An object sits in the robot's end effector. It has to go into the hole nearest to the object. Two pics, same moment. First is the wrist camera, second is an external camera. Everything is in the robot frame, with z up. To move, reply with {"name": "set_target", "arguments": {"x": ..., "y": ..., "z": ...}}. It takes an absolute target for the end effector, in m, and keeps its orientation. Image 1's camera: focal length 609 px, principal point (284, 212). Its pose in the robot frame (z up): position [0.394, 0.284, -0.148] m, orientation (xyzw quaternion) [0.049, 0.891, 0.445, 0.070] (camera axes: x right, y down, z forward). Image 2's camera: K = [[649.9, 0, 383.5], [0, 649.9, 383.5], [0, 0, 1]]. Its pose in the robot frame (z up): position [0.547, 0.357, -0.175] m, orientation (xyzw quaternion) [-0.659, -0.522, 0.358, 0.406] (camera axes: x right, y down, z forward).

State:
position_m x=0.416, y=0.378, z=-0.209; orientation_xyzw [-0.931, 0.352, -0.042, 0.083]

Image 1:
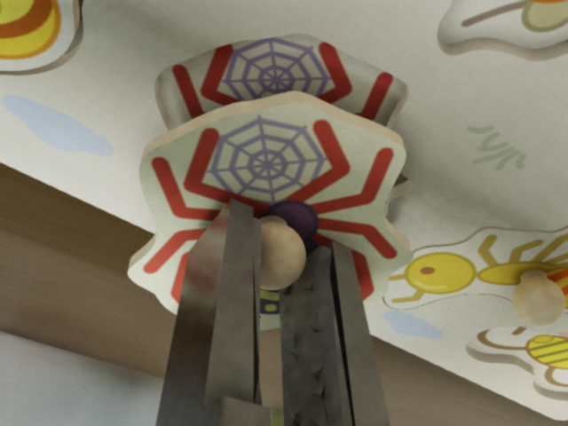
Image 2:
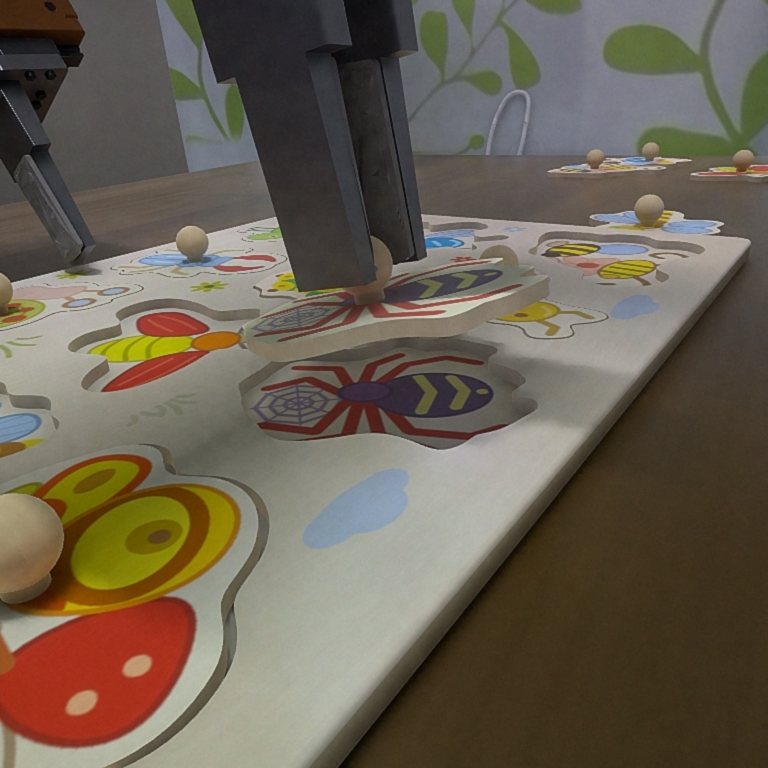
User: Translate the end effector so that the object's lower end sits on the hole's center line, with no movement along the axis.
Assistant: {"name": "set_target", "arguments": {"x": 0.416, "y": 0.376, "z": -0.209}}

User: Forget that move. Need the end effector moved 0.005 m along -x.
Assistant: {"name": "set_target", "arguments": {"x": 0.411, "y": 0.378, "z": -0.209}}
